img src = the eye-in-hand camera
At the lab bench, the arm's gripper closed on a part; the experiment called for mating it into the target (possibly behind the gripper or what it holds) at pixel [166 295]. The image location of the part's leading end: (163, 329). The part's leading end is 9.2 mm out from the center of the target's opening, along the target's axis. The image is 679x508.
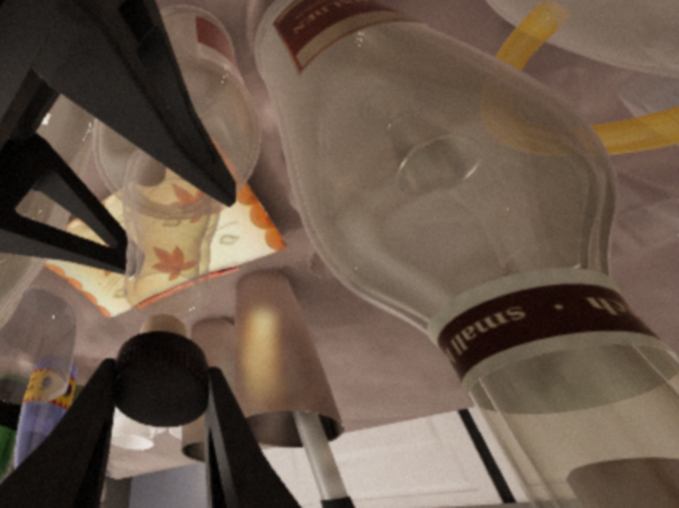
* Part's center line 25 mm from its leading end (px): (159, 391)
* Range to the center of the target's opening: 12.7 cm
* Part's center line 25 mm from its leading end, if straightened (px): (159, 403)

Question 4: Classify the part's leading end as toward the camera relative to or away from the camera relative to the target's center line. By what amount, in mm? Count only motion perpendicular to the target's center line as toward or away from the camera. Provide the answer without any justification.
Away, 6.9 mm

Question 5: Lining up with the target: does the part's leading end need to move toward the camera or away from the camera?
Toward

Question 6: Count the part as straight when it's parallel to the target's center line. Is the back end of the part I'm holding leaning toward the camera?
Yes.

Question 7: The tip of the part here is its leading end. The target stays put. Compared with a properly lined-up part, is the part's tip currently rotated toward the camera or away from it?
The tip is rotated 14° away from the camera.
